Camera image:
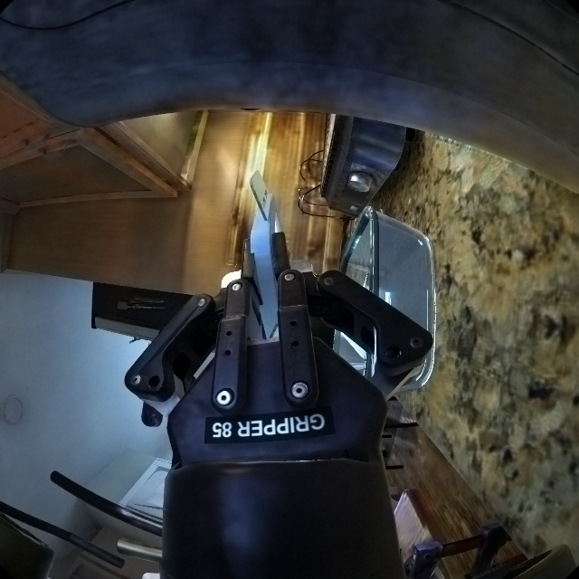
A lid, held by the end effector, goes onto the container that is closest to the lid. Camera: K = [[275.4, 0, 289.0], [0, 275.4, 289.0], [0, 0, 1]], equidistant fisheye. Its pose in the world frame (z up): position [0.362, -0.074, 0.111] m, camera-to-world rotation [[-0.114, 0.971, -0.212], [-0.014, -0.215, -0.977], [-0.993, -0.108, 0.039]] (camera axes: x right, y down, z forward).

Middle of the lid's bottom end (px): (286, 296)
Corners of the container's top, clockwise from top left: (370, 190), (360, 412), (328, 389), (339, 261)
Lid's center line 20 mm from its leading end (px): (265, 299)
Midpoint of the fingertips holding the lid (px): (267, 247)
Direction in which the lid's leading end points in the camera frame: [0.99, -0.14, -0.04]
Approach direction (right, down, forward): [0.99, 0.11, -0.04]
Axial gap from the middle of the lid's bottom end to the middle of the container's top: 59.4 mm
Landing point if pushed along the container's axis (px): (350, 303)
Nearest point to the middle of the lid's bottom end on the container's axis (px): (286, 304)
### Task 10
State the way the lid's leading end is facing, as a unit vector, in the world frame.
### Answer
[-0.24, 0.05, -0.97]
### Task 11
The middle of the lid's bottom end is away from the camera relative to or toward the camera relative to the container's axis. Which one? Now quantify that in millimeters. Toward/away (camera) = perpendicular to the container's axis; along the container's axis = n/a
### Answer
Hard to tell from this view: probably between 27.0 mm toward and 4.0 mm toward. A closer look or another angle would help.
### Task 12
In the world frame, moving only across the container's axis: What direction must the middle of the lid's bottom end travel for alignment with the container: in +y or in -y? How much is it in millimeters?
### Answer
Hard to tell from this view: probably between 16.0 mm -y and 2.0 mm +y. I'd look again from closer, or from another side.
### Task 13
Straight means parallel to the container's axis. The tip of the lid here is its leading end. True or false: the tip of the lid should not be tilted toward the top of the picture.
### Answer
True
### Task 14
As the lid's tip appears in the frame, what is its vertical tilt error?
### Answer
Tip tilted up
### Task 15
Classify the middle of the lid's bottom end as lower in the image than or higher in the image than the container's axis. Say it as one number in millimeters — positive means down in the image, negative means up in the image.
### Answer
-8.1
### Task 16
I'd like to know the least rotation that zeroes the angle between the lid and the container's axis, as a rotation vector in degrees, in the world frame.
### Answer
[-3, -14, 0]
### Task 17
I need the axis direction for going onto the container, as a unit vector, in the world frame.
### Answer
[0.00, 0.00, -1.00]
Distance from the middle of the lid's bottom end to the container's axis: 14.6 mm
